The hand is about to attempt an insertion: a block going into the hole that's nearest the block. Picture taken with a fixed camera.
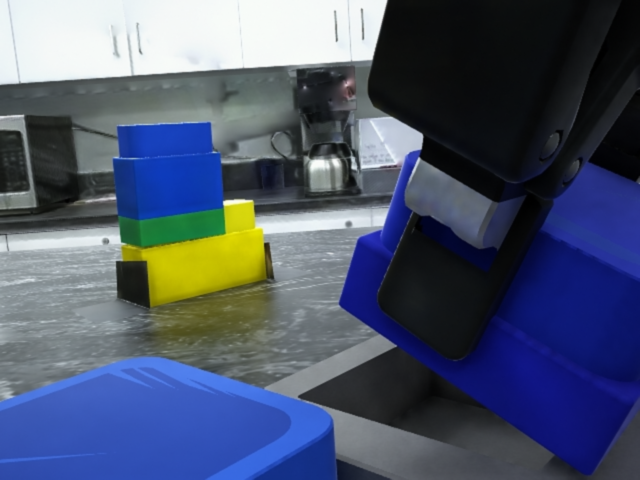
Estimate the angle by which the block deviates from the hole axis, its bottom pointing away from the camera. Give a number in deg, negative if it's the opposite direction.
14
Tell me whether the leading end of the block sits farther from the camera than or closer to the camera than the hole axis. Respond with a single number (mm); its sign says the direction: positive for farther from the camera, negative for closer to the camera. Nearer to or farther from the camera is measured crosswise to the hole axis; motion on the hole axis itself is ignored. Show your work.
Bottom at (512, 333), hole at (469, 381)
Gap along the axis ≈ 15.5 mm
Pushed straight in, it lands at (513, 393)
Its miss has a component of 10.2 px closer to the camera
Scale that way ≈ 1.54 px/mm
Offset = 10.2 / 1.54 = 6.6 mm
Answer: -6.6
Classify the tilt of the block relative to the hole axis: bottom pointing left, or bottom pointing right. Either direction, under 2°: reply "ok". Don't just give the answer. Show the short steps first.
Bottom at (512, 333)
30 mm back along its center line: (561, 226)
If it were straight, that would be at (510, 212)
The difference has a component of 48.2 px right
At about 4.56 px/mm, that's 48.2 / 4.56 = 10.6 mm
Its top leans asin(10.6 / 30) = 21° that way, so its bottom points left
Answer: Left
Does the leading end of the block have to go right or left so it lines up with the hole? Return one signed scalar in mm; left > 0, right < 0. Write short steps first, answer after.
Bottom at (512, 333), hole at (469, 381)
Gap along the axis ≈ 15.5 mm
Pushed straight in, it lands at (513, 393)
Its miss has a component of 43.8 px right
Scale that way ≈ 4.05 px/mm
Offset = 43.8 / 4.05 = 10.8 mm
Answer: 10.8
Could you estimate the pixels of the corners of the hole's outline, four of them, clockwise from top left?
(295, 397), (429, 330), (639, 367), (538, 471)
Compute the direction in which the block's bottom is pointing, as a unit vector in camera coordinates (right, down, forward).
[-0.23, 0.86, 0.45]
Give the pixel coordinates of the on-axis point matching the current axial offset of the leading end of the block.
(467, 325)
